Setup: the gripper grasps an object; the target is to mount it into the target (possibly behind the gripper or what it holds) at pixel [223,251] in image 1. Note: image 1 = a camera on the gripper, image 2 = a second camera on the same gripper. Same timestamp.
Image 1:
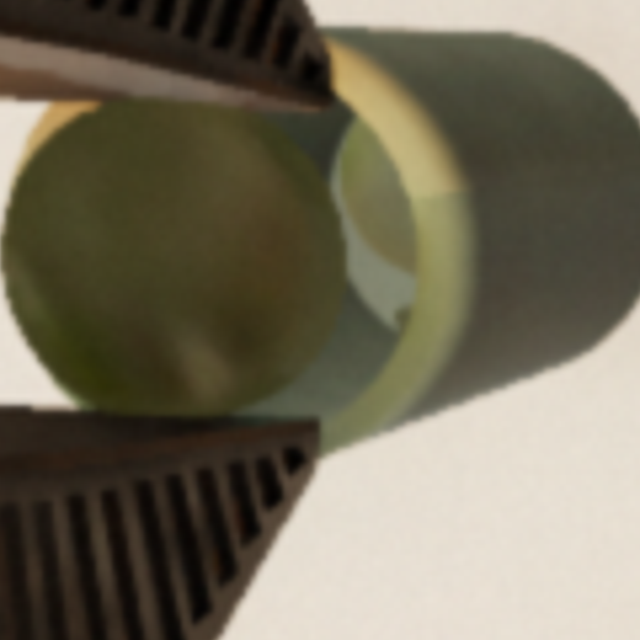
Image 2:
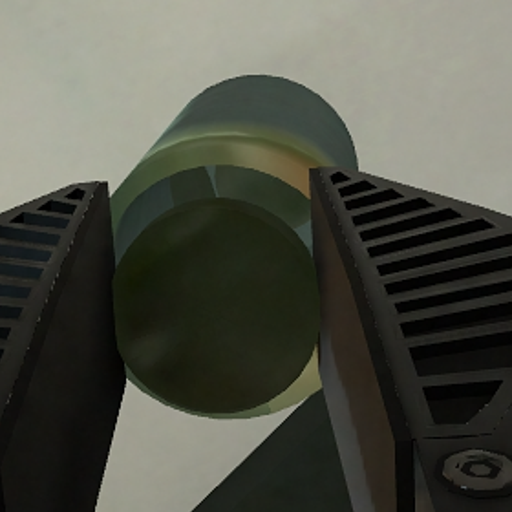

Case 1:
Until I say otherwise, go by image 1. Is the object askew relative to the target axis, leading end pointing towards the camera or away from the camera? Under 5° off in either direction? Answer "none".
none
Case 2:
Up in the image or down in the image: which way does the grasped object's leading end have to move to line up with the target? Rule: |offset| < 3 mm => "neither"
neither
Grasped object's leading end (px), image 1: (196, 255)
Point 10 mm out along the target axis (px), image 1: (166, 260)
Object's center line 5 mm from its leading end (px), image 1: (164, 260)
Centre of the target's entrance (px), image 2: (223, 287)
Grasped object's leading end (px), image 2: (219, 296)
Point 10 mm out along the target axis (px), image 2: (215, 314)
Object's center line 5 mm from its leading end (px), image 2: (214, 309)
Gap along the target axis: 4.4 mm
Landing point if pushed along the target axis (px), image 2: (223, 285)
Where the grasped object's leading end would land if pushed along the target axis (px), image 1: (221, 251)
